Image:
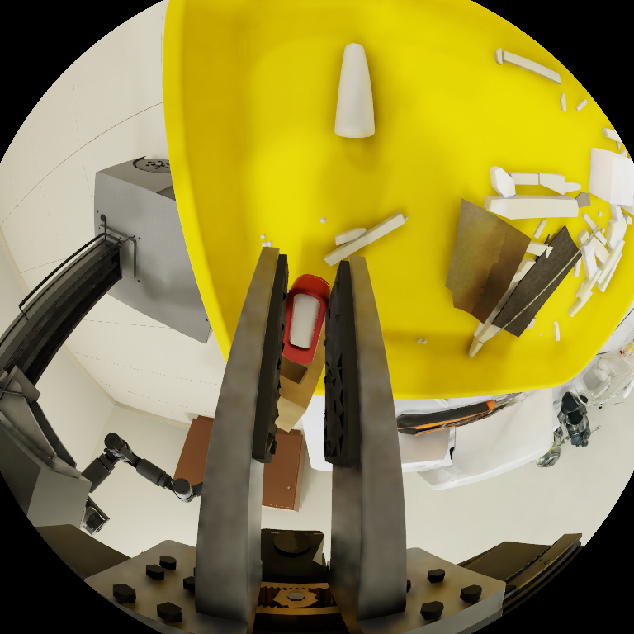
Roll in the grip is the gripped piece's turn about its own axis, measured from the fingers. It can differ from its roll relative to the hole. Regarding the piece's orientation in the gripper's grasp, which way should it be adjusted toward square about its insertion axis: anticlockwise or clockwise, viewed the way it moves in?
Anticlockwise
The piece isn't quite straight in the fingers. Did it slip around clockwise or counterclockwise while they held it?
It slipped around clockwise, 13.6 degrees.
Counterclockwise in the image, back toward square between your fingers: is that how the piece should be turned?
Yes
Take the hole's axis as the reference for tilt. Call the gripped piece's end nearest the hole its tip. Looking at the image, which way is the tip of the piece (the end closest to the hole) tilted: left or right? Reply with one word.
right
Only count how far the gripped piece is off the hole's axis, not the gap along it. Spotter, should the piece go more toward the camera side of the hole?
No
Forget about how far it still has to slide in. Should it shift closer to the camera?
No
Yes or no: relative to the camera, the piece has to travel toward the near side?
No
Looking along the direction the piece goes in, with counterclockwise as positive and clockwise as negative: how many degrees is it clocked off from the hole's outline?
6.1°
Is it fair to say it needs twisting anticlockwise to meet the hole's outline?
No
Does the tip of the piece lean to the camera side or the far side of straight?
It leans to the far side, by 8.4°.
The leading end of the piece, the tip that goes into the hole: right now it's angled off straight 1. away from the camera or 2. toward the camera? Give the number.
1
